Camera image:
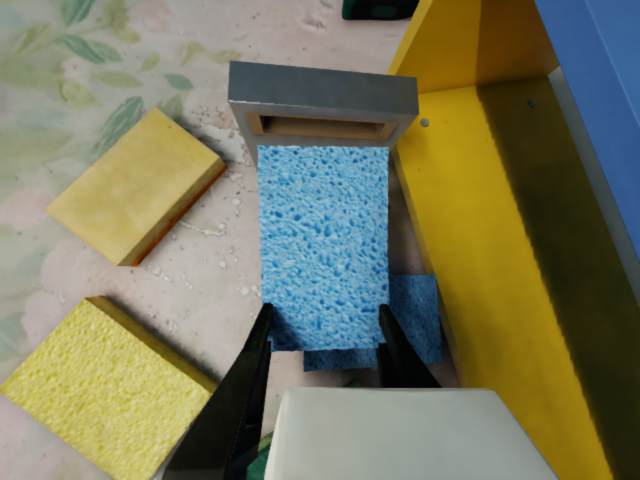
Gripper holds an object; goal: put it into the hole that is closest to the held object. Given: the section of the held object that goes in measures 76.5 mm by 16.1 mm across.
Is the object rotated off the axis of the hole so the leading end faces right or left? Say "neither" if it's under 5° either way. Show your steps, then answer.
Leading end at (322, 150)
50 mm back along its center line: (324, 231)
If it were straight, that would be at (323, 230)
The difference has a component of 0.6 px right
At about 1.66 px/mm, that's 0.6 / 1.66 = 0.4 mm
Its rear end leans asin(0.4 / 50) = 0° that way
=> neither
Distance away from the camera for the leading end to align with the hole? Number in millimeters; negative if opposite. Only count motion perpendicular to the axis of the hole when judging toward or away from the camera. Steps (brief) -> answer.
Leading end at (322, 150), hole at (322, 128)
Gap along the axis ≈ 17.5 mm
Pushed straight in, it lands at (322, 124)
Its miss has a component of 4.1 px closer to the camera
Scale that way ≈ 1.04 px/mm
Offset = 4.1 / 1.04 = 3.9 mm
=> 3.9
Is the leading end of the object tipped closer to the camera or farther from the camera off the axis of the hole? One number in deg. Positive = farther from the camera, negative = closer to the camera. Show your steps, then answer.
If it were straight, the object would be seen about 60° from end-on
It's seen about 69° from end-on
Its rear end leans 69 - 60 = 9° farther from the camera, so its leading end points closer to the camera
=> -9
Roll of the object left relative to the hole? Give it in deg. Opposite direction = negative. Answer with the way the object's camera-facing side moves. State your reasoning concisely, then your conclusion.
Across its leading end, its midline runs from (260, 150) to (384, 150)
Matched to the hole, that would run from (259, 148) to (382, 152)
So it's rolled about 4° left
=> 4
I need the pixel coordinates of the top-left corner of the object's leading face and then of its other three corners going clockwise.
(256, 145), (388, 145), (380, 155), (263, 155)
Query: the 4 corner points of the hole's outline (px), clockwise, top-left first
(259, 114), (386, 123), (376, 139), (263, 132)
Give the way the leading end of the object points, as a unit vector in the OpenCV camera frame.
[-0.02, -1.00, -0.02]
